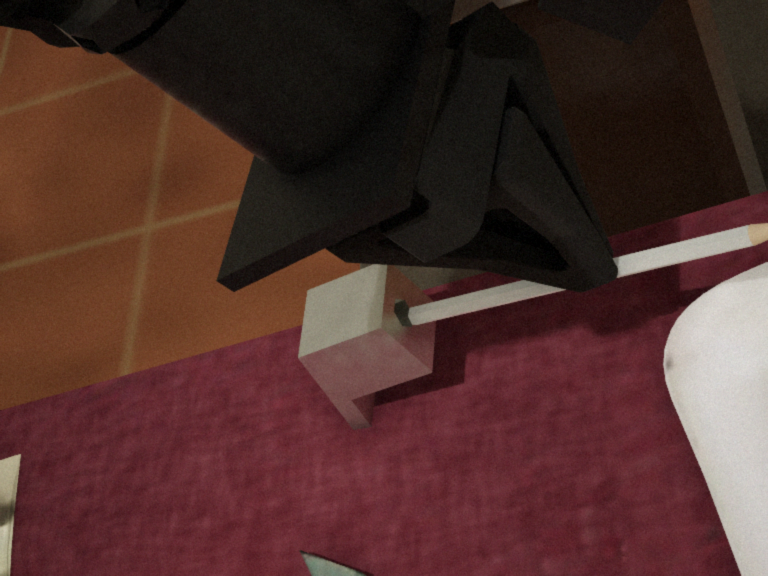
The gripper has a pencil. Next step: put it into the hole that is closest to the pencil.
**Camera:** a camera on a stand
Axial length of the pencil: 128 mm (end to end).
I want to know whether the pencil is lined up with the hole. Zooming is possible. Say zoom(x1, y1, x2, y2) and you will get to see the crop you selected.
zoom(380, 260, 490, 370)
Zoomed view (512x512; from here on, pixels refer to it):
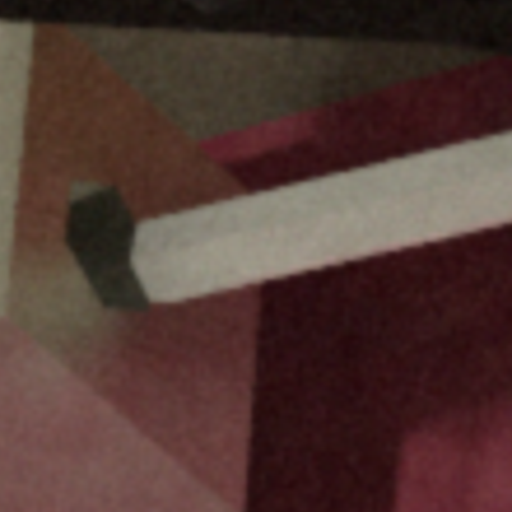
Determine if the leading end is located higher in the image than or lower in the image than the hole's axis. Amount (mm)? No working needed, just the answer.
2.1 mm lower
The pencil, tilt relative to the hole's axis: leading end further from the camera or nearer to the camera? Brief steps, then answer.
Leading end at [156, 262]
20 mm back along its center line: [400, 203]
If it were straight, that would be at [401, 173]
The difference has a component of 9.8 px nearer to the camera
At about 7.12 px/mm, that's 9.8 / 7.12 = 1.4 mm
Its back end leans asin(1.4 / 20) = 4° that way, so its leading end points further from the camera
=> Further
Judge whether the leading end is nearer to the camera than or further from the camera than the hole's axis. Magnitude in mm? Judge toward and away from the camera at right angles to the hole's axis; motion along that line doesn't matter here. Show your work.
Leading end at [156, 262], hole at [109, 246]
Gap along the axis ≈ 1.7 mm
Pushed straight in, it lands at [136, 269]
Its miss has a component of 17.8 px further from the camera
Scale that way ≈ 7.48 px/mm
Offset = 17.8 / 7.48 = 2.4 mm
=> 2.4 mm further
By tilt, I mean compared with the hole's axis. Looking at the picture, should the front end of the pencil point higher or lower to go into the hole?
lower
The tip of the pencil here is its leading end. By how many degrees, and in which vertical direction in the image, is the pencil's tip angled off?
5° up
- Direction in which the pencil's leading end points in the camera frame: [-0.79, 0.20, 0.57]
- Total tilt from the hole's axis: 7°
